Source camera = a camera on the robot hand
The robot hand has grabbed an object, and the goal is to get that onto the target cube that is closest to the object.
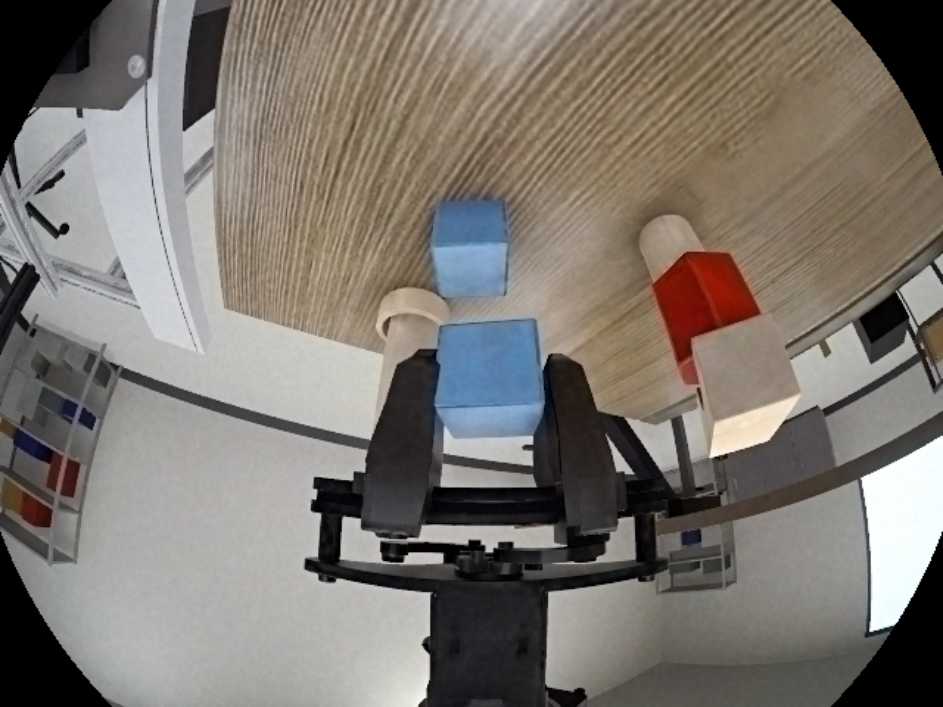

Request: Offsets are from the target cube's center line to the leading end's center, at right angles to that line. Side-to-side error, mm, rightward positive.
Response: 7.4 mm
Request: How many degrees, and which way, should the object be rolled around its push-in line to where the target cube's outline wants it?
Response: 5° clockwise.
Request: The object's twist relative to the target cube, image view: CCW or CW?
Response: CCW
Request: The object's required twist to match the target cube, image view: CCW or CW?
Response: CW
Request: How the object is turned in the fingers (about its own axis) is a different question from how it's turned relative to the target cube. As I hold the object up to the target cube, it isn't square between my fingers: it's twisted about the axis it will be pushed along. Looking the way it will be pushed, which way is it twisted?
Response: Counterclockwise
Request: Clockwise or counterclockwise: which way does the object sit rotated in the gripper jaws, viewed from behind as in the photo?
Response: Counterclockwise
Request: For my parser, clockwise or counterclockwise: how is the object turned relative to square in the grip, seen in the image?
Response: counterclockwise
